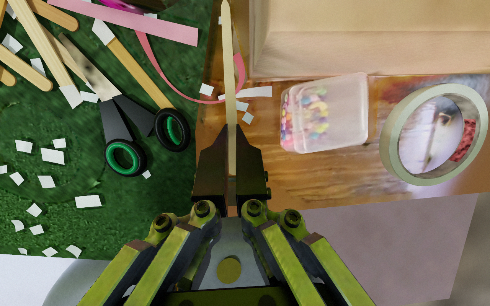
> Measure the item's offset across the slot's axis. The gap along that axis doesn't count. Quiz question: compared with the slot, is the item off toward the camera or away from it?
Away from it
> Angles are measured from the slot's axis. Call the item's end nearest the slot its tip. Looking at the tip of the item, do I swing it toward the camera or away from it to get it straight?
Away
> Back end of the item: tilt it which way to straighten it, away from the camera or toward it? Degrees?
Toward the camera, 5°
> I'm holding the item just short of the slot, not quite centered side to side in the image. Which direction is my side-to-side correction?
Leftward.
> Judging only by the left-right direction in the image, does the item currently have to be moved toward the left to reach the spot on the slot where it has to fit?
Yes
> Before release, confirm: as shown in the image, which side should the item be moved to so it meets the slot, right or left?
Left
